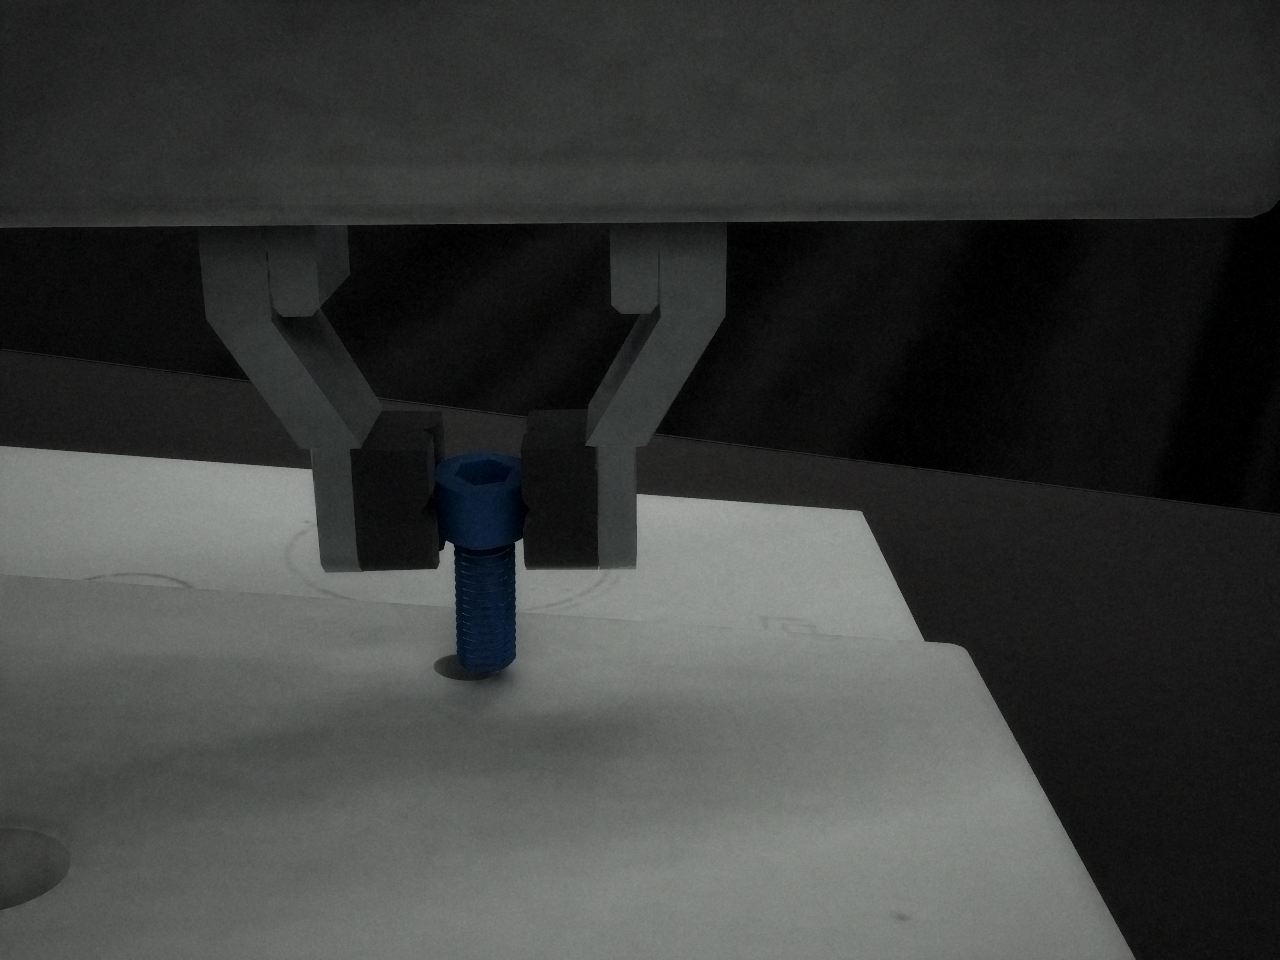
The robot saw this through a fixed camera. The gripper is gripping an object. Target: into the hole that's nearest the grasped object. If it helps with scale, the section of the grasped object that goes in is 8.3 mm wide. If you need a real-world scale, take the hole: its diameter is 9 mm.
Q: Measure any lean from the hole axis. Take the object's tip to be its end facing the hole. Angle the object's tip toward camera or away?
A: toward
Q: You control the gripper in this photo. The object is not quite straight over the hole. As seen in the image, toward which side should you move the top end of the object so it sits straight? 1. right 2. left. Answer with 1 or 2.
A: 1
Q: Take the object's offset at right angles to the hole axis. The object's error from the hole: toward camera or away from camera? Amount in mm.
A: Toward camera, 1.7 mm.
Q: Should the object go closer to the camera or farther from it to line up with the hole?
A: Farther
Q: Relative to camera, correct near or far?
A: Far
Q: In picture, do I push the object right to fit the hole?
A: No
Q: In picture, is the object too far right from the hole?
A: Yes
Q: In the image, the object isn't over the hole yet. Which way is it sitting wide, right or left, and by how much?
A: Right, 2.7 mm
